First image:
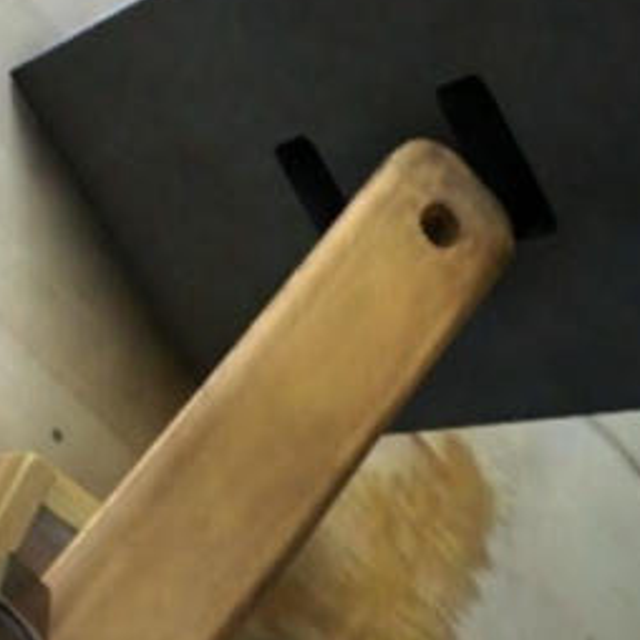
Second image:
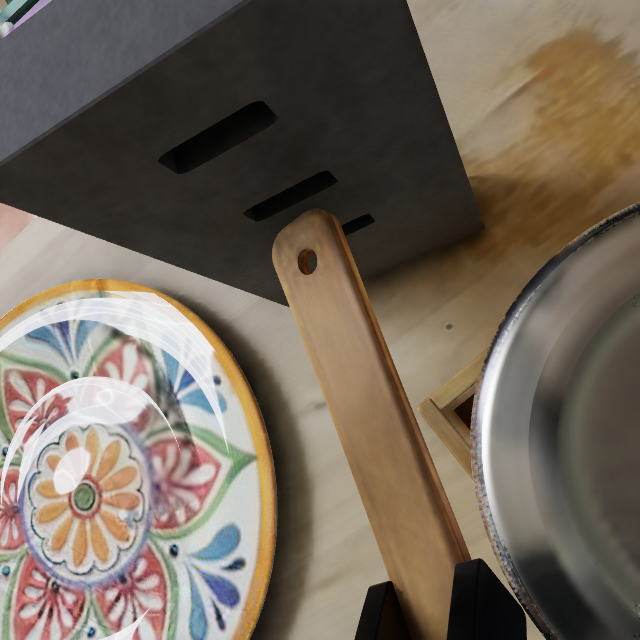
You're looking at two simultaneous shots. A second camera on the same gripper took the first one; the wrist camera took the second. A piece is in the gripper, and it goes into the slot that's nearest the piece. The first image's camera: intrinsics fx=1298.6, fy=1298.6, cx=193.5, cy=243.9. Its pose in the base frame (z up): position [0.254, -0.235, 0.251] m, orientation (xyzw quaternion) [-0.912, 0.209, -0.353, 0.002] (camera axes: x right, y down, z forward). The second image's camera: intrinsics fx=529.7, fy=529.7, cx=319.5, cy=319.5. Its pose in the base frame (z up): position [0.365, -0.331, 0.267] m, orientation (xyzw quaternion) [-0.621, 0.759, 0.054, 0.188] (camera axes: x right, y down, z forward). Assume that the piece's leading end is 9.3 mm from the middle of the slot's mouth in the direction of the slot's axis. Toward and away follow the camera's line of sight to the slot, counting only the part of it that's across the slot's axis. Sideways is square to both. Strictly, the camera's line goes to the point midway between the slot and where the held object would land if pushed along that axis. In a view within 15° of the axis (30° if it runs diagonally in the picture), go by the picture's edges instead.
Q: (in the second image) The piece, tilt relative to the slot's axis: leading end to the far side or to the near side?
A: far side

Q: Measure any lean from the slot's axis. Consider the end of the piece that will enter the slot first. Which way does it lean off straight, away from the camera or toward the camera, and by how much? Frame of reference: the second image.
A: Away from the camera, 3°

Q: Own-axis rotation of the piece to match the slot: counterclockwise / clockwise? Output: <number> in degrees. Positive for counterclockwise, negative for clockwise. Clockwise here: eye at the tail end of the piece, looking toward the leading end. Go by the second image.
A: -15

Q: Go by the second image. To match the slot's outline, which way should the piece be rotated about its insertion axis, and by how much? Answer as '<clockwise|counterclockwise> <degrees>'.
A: clockwise 15

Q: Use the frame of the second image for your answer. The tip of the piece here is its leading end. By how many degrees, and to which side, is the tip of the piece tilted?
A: 3° to the left

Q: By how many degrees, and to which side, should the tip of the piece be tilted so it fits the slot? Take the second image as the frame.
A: 3° to the right

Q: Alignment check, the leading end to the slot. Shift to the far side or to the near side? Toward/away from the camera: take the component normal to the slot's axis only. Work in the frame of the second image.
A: near side

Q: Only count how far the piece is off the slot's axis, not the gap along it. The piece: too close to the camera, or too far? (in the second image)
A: Too far
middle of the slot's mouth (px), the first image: x=496, y=160
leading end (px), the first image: x=467, y=184
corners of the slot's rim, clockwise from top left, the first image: x=430, y=89, x=480, y=71, x=563, y=231, x=511, y=243
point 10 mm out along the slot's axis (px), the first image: x=469, y=187
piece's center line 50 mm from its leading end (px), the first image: x=327, y=360
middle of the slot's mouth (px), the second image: x=289, y=197
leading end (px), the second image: x=297, y=223
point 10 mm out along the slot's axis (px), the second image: x=298, y=223
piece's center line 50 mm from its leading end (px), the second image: x=350, y=362
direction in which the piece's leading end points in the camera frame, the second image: [-0.33, -0.89, 0.31]
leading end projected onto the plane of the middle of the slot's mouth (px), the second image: x=289, y=198
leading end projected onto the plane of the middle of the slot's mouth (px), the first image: x=492, y=159
